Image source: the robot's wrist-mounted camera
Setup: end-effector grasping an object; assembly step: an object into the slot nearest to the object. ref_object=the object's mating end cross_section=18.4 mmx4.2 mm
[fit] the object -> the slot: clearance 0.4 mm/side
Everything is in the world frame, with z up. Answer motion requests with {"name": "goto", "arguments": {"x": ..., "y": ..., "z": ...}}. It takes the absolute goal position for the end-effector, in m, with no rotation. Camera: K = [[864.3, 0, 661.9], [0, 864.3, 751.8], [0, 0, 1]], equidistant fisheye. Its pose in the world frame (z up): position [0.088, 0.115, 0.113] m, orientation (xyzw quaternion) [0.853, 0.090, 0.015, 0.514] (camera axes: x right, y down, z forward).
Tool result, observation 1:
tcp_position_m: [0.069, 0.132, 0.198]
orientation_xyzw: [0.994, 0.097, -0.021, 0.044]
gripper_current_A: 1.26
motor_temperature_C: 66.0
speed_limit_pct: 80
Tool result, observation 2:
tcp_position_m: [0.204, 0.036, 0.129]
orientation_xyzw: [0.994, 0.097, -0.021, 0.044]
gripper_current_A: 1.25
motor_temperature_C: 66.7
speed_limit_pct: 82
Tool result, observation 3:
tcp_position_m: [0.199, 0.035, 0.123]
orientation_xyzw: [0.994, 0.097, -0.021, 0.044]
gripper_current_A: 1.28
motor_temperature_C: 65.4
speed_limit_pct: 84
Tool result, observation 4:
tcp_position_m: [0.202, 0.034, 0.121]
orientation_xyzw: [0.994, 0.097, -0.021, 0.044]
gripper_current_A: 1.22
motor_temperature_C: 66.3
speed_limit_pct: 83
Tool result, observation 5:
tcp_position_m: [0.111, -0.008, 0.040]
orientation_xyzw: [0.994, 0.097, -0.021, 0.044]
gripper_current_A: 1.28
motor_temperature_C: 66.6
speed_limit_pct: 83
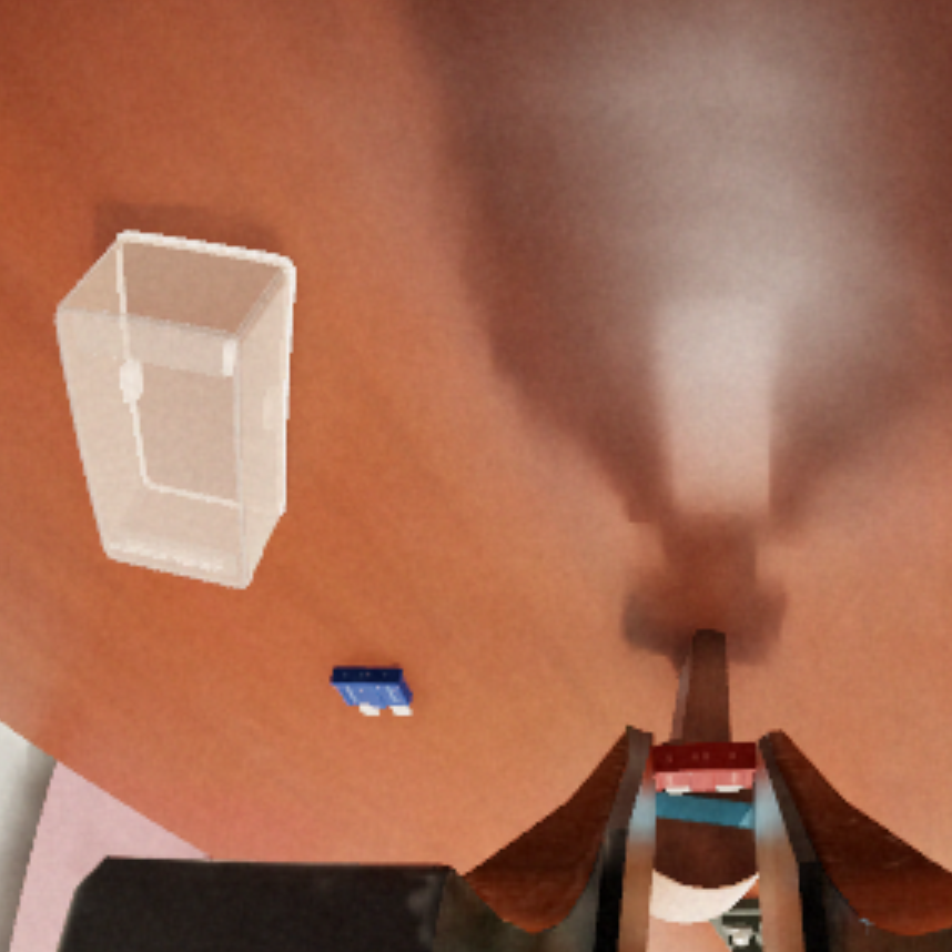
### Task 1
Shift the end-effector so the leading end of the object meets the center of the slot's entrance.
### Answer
{"name": "goto", "arguments": {"x": 0.112, "y": -0.010, "z": 0.043}}

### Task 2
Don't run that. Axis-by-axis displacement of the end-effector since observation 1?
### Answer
[0.042, -0.140, -0.158]

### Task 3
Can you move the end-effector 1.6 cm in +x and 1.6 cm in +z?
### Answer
{"name": "goto", "arguments": {"x": 0.127, "y": -0.008, "z": 0.056}}
